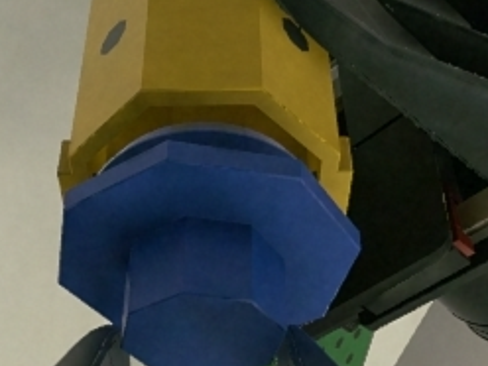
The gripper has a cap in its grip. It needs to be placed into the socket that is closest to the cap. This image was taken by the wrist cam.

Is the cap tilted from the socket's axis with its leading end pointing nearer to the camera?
yes

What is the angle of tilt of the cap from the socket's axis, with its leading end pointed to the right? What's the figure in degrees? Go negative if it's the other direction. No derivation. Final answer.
0.3

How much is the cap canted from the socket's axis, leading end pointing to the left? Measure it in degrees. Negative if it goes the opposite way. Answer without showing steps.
-0.3

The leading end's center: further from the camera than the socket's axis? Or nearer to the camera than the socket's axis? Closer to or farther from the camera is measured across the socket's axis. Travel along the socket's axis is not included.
nearer

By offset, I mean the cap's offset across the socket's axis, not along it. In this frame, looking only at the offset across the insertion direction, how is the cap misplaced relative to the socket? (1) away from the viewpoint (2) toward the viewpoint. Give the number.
2
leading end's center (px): (205, 197)
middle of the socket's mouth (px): (204, 198)
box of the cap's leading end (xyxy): [99, 117, 311, 262]
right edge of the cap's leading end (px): (311, 199)
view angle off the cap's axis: 48.3 degrees
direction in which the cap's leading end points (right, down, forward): [0.02, -0.86, 0.52]
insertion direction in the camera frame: [0.02, -0.81, 0.58]
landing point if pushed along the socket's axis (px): (205, 176)
